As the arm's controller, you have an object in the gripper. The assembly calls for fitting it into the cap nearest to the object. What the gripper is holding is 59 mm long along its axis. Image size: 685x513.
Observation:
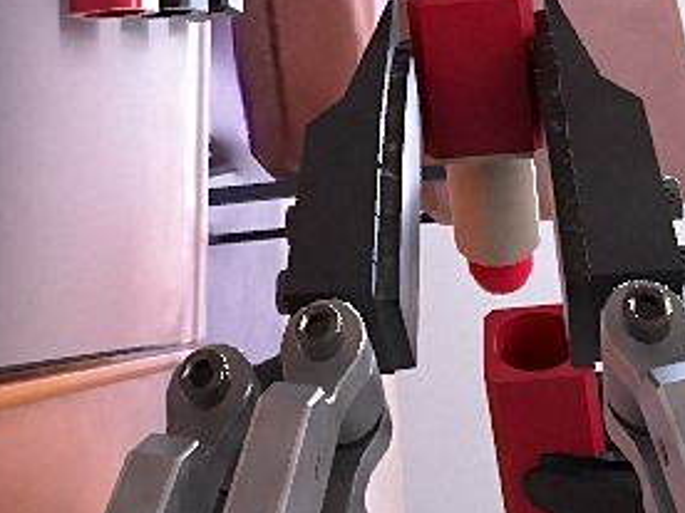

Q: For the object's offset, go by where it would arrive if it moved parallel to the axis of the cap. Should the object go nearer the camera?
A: No

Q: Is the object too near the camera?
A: Yes

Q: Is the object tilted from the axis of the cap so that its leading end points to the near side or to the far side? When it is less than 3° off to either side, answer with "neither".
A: neither

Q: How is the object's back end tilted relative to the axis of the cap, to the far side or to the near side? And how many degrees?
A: 1° to the far side

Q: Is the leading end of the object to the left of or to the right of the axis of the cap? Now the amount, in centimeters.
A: 0.5 cm left

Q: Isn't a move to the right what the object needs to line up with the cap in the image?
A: Yes

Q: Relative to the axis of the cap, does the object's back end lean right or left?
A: Right

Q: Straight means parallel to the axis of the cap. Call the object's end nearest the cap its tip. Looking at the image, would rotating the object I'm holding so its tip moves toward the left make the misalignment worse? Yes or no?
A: Yes
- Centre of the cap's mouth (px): (536, 340)
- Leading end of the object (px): (503, 286)
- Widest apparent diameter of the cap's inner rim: 86 px
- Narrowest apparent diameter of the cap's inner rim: 59 px
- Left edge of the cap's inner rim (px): (493, 345)
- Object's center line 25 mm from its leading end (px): (488, 157)
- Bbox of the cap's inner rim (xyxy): [493, 312, 578, 371]
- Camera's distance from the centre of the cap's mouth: 20.5 cm
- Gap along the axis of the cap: 1.9 cm
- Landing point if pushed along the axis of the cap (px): (516, 378)
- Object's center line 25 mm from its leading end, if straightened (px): (484, 159)
